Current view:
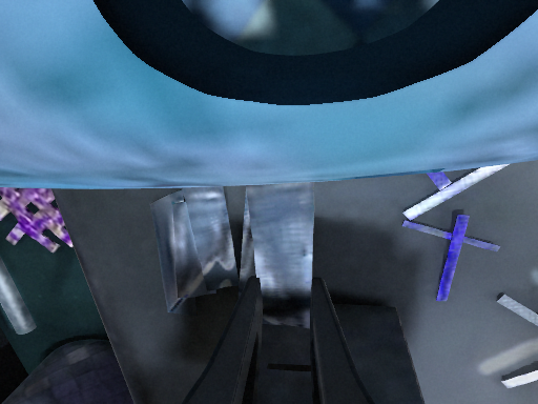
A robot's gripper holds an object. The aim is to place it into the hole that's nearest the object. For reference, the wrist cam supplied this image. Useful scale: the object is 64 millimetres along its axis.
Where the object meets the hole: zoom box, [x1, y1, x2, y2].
[100, 74, 430, 404]
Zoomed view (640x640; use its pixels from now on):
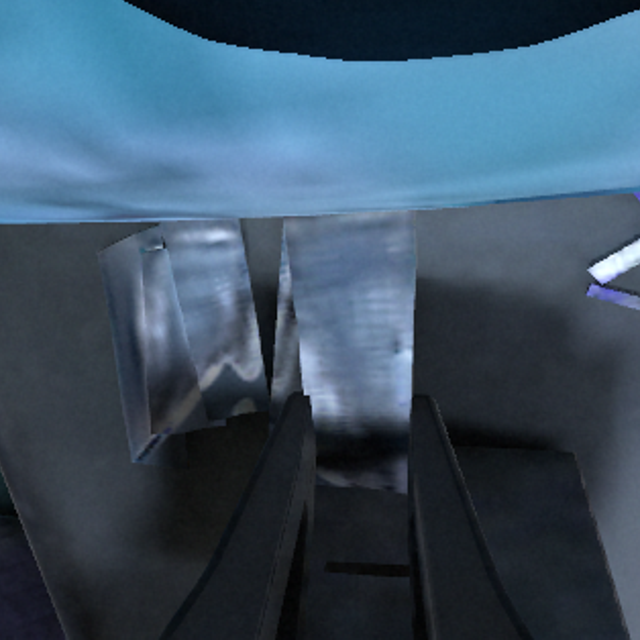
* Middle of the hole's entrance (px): (372, 569)
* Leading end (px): (361, 489)
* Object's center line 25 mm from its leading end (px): (357, 403)
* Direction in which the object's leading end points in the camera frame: [0.06, 0.75, 0.66]
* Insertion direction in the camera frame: [0.04, 0.91, 0.42]
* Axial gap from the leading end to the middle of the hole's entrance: 17.7 mm
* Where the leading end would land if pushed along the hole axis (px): (363, 561)
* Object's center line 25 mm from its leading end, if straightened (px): (358, 370)

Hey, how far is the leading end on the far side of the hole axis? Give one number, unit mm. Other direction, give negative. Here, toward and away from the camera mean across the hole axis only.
1.8

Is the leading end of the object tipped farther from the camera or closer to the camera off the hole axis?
Farther

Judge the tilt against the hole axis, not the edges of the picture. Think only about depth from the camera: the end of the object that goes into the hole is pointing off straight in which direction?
Away from the camera
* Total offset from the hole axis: 2.4 mm
